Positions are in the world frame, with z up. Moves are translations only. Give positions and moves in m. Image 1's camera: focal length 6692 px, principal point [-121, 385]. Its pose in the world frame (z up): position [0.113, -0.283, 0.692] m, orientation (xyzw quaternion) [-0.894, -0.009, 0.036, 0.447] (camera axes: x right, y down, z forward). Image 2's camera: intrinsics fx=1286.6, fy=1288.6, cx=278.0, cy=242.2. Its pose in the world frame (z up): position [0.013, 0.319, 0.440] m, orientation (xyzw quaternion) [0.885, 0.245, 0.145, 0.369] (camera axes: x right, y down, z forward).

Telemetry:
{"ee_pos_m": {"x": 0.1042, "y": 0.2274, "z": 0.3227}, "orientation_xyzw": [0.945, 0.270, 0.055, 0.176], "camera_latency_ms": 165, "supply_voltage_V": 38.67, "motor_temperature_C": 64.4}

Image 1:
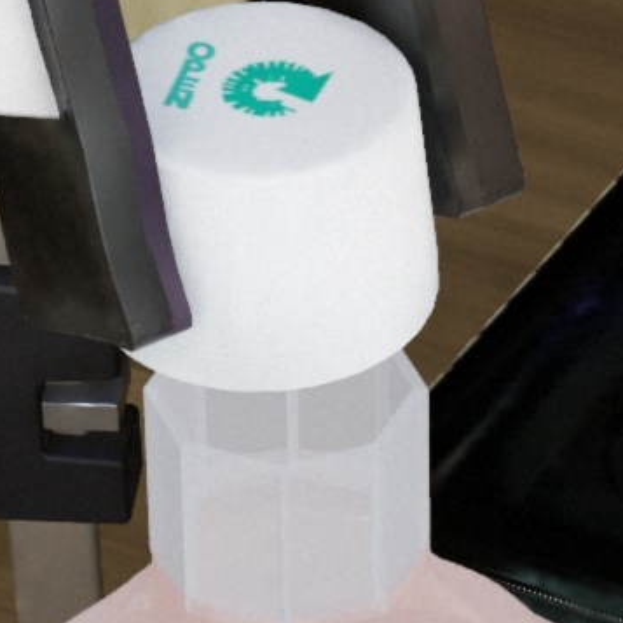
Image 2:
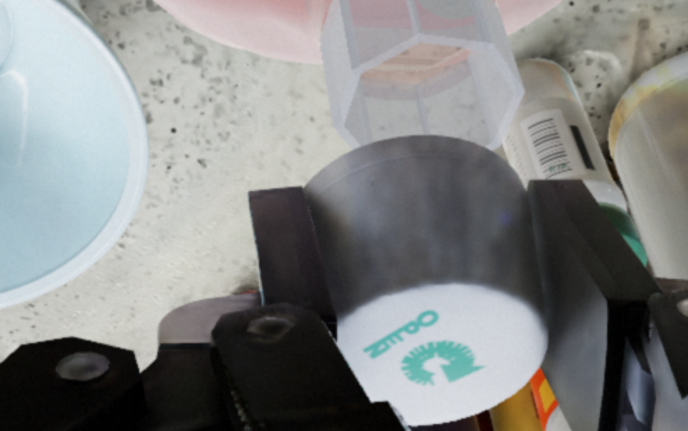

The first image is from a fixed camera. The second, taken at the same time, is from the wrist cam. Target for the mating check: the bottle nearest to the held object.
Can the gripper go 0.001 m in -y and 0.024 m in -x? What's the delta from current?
{"x": -0.0240, "y": -0.0010, "z": 0.0000}
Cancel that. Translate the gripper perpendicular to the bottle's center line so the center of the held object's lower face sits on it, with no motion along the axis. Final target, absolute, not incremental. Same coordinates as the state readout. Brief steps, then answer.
Now at {"x": 0.1042, "y": 0.2274, "z": 0.3227}
Move by {"x": 0.0016, "y": 0.0071, "z": 0.0000}
x: 0.1042 + 0.0016 = 0.1058
y: 0.2274 + 0.0071 = 0.2345
z: 0.3227 + 0.0000 = 0.3227
Answer: {"x": 0.1058, "y": 0.2345, "z": 0.3227}
